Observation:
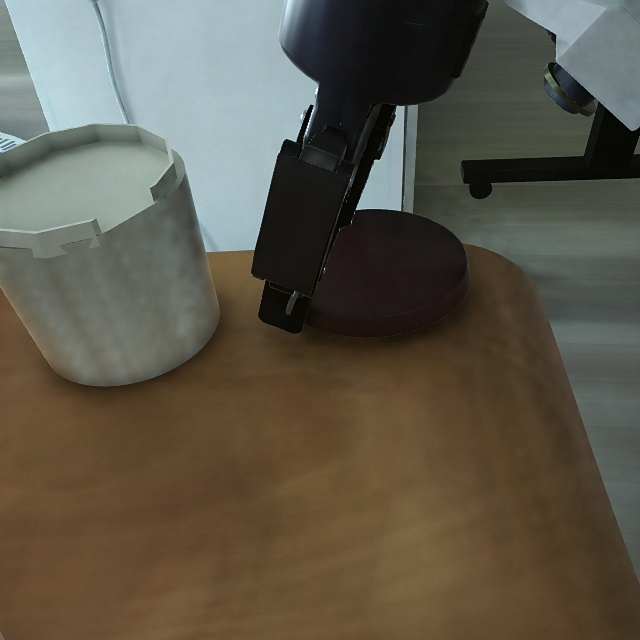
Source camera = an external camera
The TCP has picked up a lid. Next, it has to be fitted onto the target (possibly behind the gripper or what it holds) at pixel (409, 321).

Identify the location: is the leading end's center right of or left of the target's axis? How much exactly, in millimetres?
Left, 20 mm
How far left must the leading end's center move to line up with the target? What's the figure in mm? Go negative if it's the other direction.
-20
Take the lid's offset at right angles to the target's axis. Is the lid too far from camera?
Yes
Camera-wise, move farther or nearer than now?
Nearer
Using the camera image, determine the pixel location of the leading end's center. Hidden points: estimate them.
(371, 278)
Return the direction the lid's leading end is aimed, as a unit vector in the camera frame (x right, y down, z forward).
[0.09, 0.75, 0.65]
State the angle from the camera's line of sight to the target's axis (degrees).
48 degrees
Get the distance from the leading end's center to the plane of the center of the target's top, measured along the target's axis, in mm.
4 mm
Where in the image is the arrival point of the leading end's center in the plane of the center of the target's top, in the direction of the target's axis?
(371, 284)
